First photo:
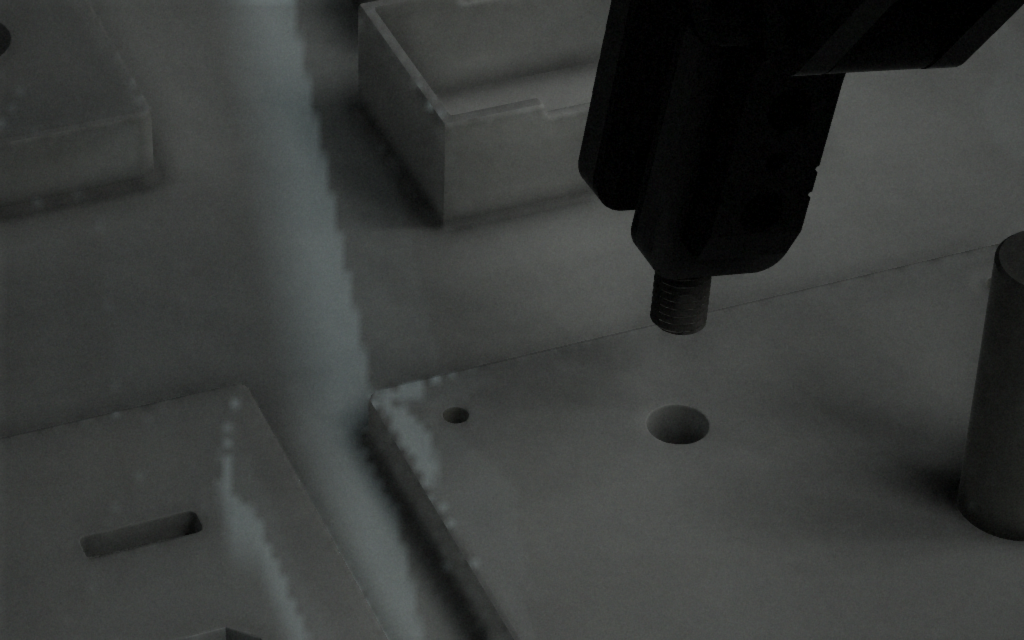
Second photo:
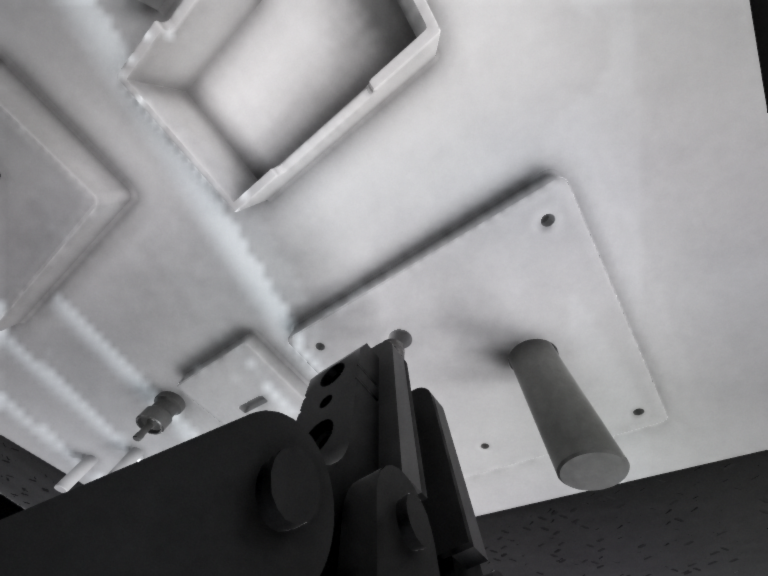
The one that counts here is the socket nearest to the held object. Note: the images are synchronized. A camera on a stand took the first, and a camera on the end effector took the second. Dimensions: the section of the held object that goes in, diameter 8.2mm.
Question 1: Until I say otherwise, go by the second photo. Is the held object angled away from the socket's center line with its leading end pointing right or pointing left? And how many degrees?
Left, 1 degree
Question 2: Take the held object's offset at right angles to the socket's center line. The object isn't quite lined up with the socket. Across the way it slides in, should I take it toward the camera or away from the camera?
away
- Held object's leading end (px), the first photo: (678, 319)
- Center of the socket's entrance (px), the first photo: (677, 423)
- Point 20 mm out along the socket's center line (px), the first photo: (686, 314)
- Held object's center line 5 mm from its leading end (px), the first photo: (681, 291)
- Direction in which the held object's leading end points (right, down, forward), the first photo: [-0.06, 0.81, 0.58]
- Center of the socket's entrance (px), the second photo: (399, 339)
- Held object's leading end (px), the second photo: (392, 348)
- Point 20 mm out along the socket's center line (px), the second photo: (396, 377)
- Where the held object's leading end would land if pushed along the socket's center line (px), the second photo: (395, 324)
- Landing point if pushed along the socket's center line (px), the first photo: (672, 394)
